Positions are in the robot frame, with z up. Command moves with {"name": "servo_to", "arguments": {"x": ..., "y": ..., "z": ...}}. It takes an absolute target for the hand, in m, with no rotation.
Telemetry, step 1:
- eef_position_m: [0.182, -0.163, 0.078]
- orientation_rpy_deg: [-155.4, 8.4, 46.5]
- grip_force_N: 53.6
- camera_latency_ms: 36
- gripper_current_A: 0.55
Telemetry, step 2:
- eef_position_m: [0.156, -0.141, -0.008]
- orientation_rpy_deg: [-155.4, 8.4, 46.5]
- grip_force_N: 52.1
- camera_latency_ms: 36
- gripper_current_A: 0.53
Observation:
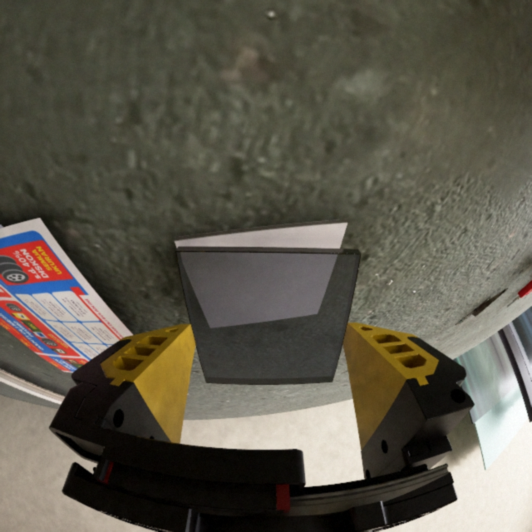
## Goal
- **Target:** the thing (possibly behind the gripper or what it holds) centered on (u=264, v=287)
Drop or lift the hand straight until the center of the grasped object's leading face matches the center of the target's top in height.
{"name": "servo_to", "arguments": {"x": 0.156, "y": -0.141, "z": -0.033}}
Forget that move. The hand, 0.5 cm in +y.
{"name": "servo_to", "arguments": {"x": 0.156, "y": -0.136, "z": -0.008}}
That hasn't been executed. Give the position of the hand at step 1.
[0.182, -0.163, 0.078]
